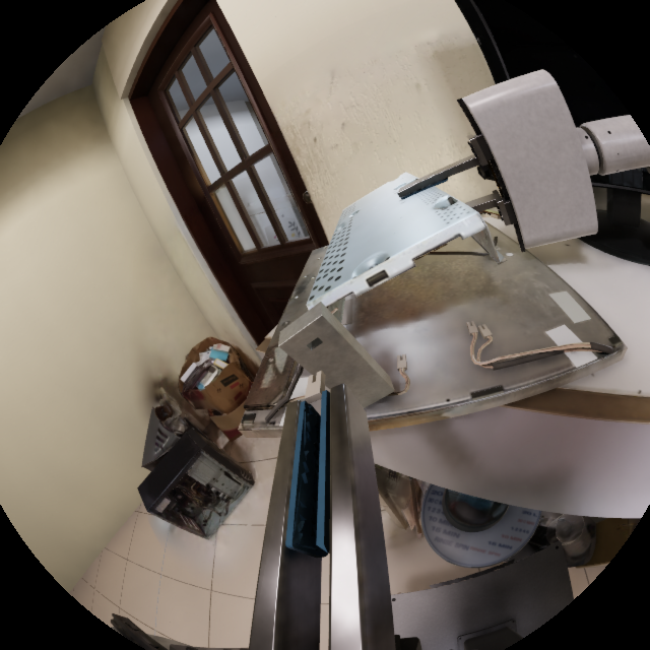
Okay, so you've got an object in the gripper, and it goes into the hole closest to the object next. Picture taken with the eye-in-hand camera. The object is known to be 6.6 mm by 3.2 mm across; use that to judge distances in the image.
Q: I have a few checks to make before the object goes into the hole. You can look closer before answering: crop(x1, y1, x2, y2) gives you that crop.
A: crop(230, 290, 390, 450)
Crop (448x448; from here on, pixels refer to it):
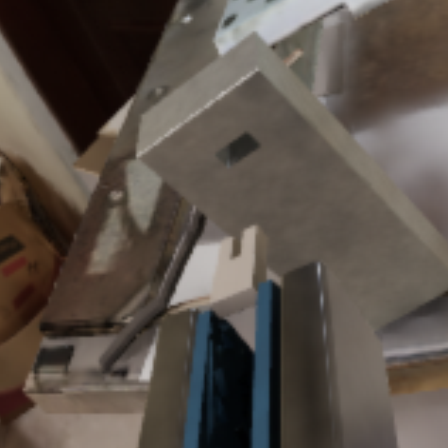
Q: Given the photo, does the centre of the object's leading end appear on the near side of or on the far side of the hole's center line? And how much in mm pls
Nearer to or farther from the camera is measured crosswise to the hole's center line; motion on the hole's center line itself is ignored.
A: near side, 5.4 mm
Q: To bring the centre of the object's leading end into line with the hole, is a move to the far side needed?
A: yes
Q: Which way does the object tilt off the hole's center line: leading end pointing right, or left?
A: right
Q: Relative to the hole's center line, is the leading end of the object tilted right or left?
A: right
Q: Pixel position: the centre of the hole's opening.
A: (237, 150)
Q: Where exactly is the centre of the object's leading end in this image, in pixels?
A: (244, 240)
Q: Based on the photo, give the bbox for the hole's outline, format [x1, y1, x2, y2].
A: [213, 131, 261, 168]
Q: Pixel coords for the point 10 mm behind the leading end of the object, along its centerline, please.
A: (238, 287)
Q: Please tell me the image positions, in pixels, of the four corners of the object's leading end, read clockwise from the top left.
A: (219, 240), (257, 223), (269, 239), (232, 256)
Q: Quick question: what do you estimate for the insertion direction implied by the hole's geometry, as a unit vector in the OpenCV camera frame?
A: [-0.06, -0.54, 0.84]
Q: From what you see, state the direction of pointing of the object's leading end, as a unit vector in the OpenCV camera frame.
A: [0.05, -0.44, 0.90]
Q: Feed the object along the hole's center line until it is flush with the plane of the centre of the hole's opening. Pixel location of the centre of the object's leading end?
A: (238, 124)
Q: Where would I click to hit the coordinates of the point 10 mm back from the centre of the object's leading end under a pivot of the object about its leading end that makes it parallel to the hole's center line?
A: (247, 293)
